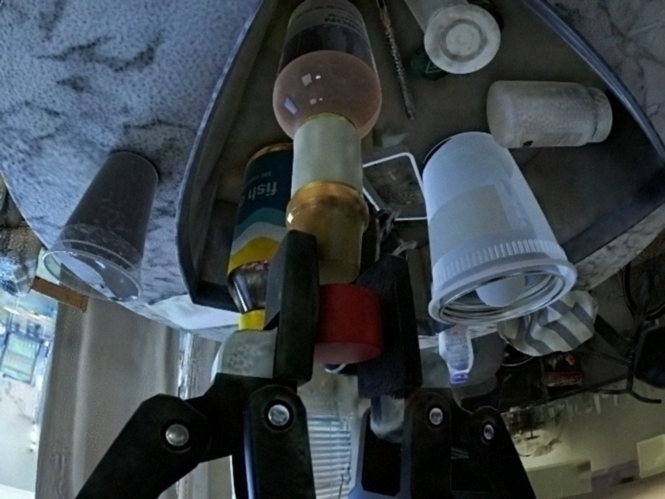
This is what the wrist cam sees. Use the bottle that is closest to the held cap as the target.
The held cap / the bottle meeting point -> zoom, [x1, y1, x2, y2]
[240, 200, 420, 380]
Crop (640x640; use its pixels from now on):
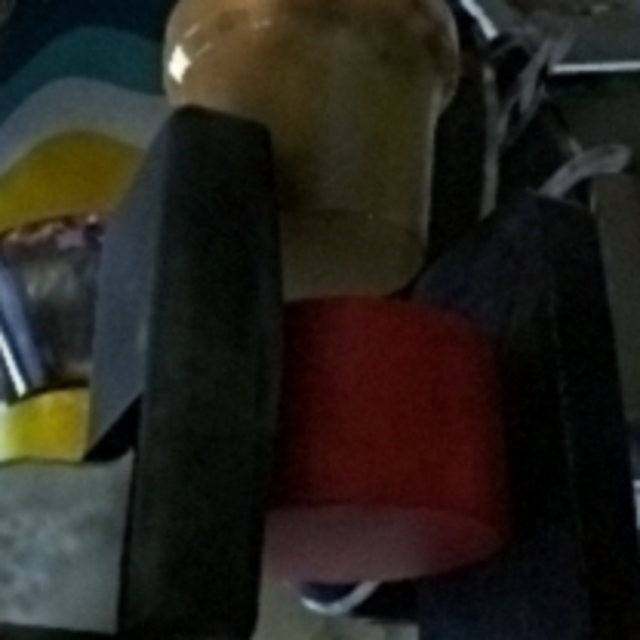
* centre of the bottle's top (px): (314,263)
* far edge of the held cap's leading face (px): (339,417)

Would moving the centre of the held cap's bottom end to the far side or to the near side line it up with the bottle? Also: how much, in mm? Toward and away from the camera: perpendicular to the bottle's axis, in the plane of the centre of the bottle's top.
far side, 3 mm

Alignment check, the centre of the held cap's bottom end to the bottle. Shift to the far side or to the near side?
far side
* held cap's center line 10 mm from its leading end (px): (341,488)
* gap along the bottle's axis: 10 mm
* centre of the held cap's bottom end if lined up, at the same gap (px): (315,375)
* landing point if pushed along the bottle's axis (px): (336,248)
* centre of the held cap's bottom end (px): (339,362)
